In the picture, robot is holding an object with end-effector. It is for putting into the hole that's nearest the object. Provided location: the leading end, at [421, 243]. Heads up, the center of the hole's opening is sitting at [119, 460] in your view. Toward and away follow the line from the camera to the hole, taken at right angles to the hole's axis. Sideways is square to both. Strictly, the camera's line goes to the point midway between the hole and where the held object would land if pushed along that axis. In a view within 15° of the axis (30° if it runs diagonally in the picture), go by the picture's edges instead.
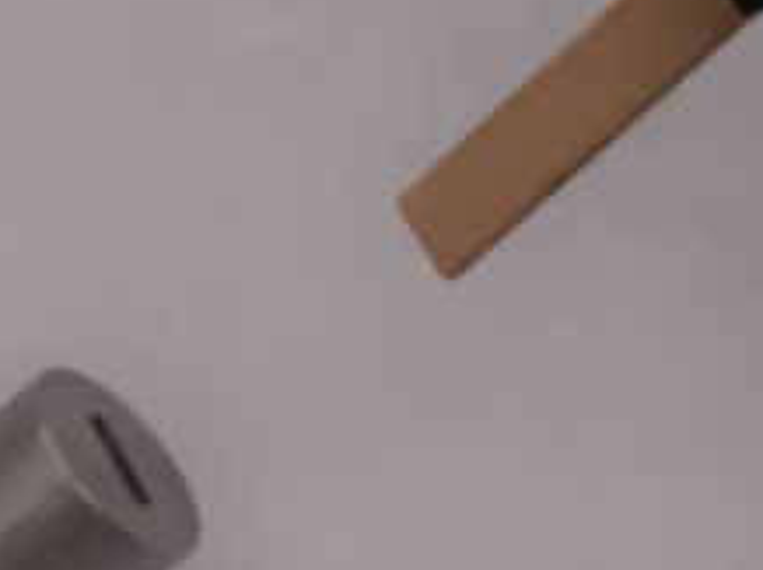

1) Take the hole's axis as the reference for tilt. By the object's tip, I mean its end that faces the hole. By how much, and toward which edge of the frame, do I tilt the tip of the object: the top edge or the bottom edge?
2° toward the top edge
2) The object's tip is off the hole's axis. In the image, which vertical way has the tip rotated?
Down
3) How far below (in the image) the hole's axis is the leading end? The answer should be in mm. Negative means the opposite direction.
2.2
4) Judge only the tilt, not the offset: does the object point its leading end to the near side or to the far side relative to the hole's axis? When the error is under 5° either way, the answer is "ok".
ok
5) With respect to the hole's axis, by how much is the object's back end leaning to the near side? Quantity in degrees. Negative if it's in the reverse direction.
3
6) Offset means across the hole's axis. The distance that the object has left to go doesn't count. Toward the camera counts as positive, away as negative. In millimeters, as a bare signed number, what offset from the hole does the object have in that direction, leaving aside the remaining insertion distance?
-4.4
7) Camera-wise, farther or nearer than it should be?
Farther
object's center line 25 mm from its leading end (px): [654, 36]
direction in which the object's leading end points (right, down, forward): [-0.65, 0.58, 0.48]
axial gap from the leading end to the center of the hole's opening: 29.5 mm
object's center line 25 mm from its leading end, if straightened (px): [663, 40]
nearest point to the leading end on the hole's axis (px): [389, 232]
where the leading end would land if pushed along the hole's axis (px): [153, 468]
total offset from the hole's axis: 4.9 mm
